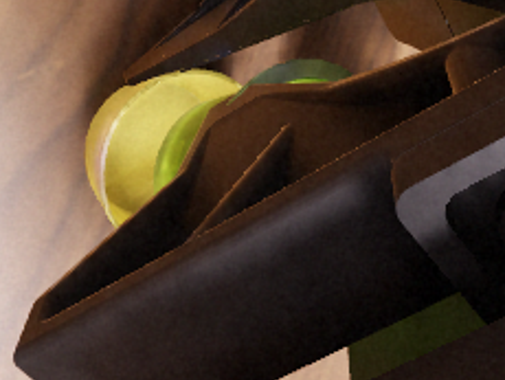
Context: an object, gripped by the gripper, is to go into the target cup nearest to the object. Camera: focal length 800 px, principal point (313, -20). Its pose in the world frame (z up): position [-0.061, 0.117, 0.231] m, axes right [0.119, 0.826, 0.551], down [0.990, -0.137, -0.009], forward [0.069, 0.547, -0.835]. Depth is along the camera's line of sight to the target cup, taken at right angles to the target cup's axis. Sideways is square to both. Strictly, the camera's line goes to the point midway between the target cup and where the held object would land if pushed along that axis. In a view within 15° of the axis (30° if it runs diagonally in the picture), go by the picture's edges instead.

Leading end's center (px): (220, 176)
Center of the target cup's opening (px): (191, 163)
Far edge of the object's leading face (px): (277, 201)
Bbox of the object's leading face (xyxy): [151, 97, 281, 257]
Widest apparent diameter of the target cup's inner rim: 184 px
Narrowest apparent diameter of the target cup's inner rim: 156 px
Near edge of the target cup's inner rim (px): (114, 130)
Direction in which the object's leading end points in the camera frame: [-0.65, 0.11, 0.75]
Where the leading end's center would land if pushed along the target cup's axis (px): (183, 160)

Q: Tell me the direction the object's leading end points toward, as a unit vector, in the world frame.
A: [0.08, -0.14, -0.99]

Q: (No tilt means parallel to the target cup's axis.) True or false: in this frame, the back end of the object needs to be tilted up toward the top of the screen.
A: False

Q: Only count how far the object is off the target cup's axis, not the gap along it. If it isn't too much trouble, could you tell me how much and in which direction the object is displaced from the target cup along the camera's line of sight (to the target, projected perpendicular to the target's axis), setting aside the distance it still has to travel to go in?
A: 2 mm toward the camera

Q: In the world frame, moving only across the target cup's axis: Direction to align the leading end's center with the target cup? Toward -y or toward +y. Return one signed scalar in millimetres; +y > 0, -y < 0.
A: 2

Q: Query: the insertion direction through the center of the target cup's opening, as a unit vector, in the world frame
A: [0.00, 0.00, -1.00]

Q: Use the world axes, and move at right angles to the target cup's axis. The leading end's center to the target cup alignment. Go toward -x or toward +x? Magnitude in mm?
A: +x, 1 mm
